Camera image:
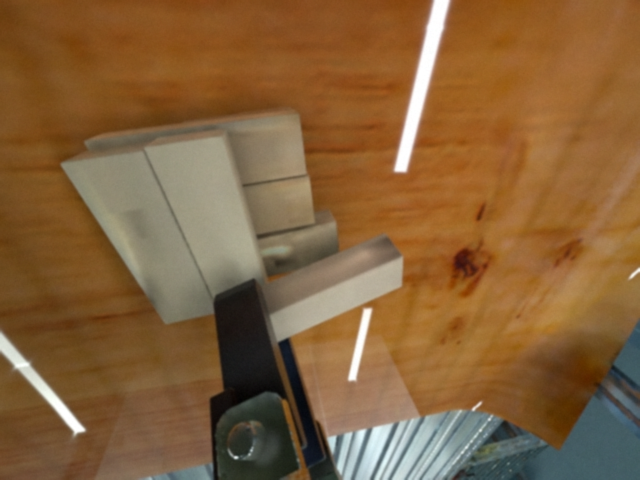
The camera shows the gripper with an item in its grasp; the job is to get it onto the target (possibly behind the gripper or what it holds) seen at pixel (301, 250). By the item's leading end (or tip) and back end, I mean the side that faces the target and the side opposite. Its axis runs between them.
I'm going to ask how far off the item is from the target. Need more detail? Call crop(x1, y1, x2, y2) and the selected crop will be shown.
crop(190, 150, 490, 450)
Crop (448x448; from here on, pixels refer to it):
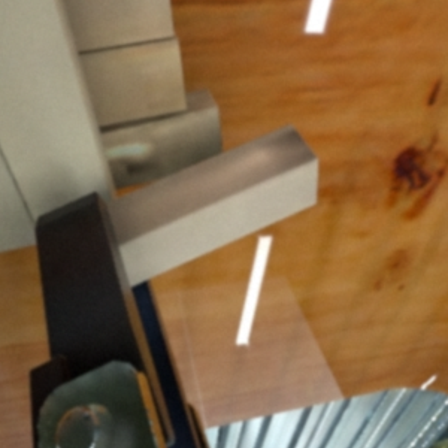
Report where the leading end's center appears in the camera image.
(180, 196)
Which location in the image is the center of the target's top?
(166, 150)
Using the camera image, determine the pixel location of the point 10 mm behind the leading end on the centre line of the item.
(191, 223)
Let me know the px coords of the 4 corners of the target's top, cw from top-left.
(97, 133), (219, 106), (226, 164), (116, 191)
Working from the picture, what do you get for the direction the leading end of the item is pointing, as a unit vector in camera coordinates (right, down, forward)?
[-0.34, -0.67, 0.66]
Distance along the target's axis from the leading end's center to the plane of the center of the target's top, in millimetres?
19 mm
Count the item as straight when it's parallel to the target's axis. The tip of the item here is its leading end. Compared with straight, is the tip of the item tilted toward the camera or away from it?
The tip is tilted 13.3° toward the camera.
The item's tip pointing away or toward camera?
toward
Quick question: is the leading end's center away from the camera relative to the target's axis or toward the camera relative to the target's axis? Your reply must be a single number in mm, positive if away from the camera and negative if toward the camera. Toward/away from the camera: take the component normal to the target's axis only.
+4
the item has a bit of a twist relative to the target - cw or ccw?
ccw
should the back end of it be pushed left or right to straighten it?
left
